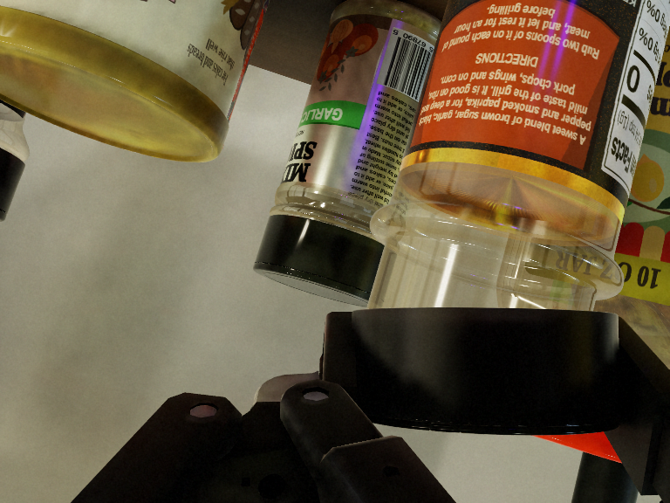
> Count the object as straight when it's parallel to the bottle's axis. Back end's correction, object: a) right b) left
b
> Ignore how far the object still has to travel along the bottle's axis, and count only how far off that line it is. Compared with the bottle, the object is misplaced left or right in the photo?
Right
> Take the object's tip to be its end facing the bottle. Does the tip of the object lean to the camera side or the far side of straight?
It leans to the camera side, by 5°.
